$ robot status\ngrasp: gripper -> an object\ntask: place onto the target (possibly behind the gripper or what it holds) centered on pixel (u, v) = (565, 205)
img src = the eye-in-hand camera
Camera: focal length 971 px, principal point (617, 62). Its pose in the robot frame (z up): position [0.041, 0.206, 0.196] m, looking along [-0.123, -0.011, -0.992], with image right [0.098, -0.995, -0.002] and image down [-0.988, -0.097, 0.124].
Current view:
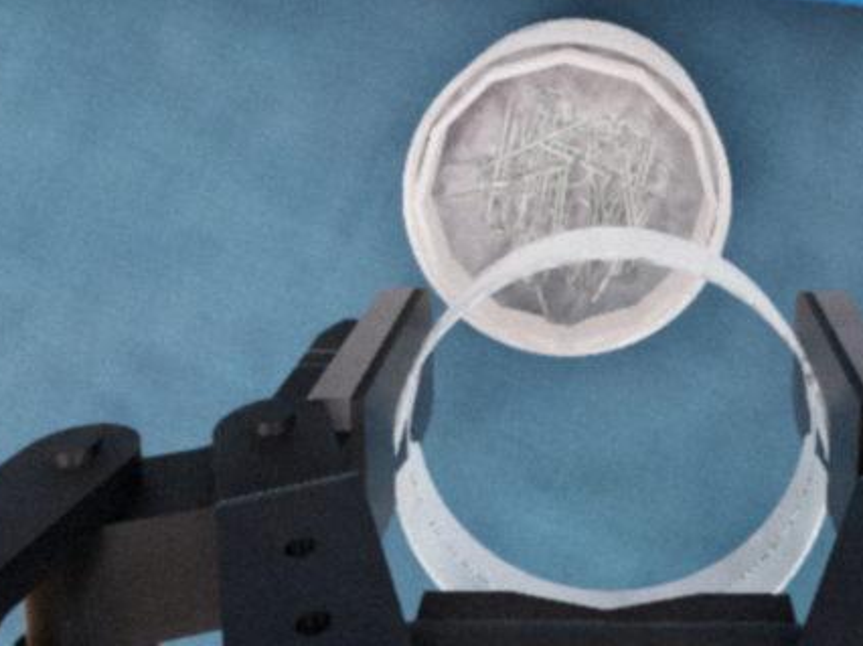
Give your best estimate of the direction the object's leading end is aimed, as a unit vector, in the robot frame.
[0.03, 0.01, -1.00]

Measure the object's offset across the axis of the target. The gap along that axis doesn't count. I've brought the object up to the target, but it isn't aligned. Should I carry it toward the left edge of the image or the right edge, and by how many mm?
The left edge, 10.0 mm

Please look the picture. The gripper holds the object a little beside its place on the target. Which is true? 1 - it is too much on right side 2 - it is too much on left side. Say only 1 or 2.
1

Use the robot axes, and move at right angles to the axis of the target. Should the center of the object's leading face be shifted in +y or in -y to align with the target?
+y

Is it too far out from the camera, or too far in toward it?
Too far out from the camera, 23.8 mm.

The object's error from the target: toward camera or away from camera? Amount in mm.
Away from camera, 23.8 mm.

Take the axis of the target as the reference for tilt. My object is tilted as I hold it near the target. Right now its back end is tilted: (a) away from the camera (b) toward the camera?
a

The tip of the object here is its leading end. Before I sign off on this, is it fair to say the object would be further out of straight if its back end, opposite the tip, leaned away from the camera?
Yes

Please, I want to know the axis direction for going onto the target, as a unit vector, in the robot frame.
[0.00, 0.00, -1.00]

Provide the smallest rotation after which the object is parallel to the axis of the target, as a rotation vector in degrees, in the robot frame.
[-1, 2, 0]
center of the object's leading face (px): (611, 414)
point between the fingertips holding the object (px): (613, 355)
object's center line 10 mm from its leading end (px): (611, 452)
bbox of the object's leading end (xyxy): [416, 226, 807, 591]
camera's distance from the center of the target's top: 16.4 cm
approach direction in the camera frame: [0.00, -0.12, 0.99]
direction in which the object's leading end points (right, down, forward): [0.00, -0.16, 0.99]
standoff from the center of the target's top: 23.7 mm
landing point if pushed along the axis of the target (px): (612, 347)
